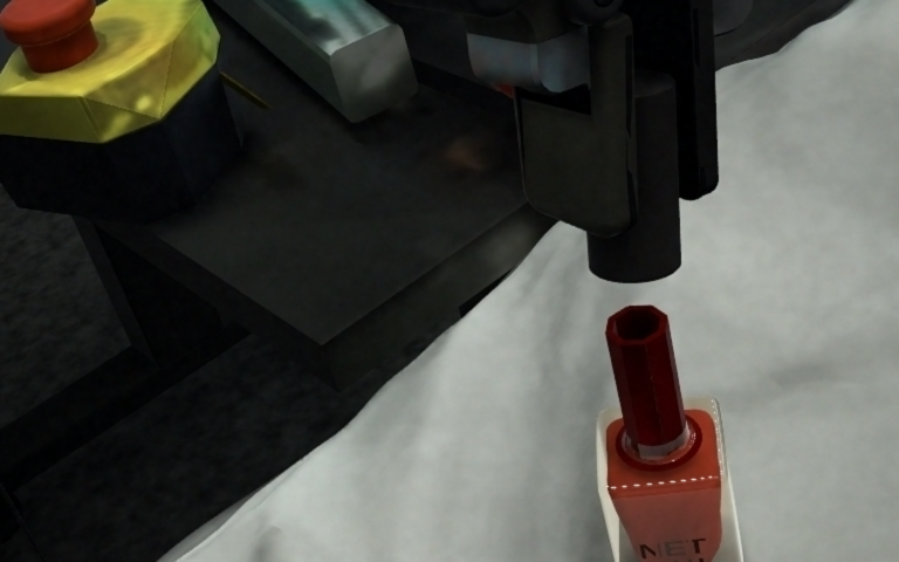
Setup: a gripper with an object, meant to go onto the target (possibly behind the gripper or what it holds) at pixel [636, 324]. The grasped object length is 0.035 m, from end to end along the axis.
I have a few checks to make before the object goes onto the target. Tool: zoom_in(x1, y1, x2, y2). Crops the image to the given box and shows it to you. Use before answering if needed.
zoom_in(500, 160, 770, 430)
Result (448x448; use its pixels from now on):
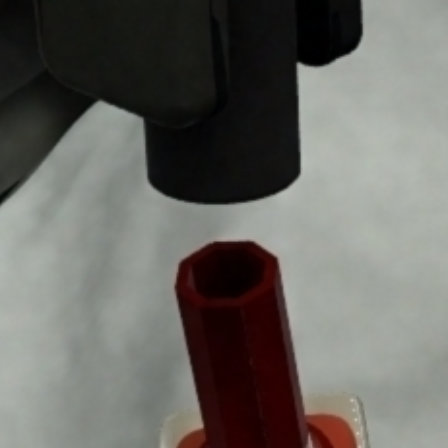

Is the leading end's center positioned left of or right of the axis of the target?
right

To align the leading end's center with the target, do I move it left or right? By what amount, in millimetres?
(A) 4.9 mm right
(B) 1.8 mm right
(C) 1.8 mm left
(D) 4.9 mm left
C

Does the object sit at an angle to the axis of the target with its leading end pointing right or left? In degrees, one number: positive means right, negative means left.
-7

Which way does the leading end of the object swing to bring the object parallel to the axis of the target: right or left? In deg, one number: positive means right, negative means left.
7

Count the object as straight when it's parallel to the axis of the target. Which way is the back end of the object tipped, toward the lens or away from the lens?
Away from the lens

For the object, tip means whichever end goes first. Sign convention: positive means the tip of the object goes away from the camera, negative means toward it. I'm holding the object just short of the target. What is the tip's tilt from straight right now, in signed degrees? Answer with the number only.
-14

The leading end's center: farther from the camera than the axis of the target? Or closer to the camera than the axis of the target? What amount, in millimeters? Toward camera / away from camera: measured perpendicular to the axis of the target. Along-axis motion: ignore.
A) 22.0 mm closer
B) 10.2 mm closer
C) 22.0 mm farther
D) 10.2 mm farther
B

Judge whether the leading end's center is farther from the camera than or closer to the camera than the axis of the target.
closer
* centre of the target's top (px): (226, 273)
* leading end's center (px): (223, 174)
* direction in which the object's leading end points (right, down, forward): [0.10, 0.91, 0.40]
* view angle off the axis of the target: 50 degrees

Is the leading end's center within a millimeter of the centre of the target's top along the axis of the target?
no
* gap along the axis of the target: 22.3 mm
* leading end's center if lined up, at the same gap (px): (197, 124)
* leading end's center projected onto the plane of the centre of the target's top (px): (251, 325)
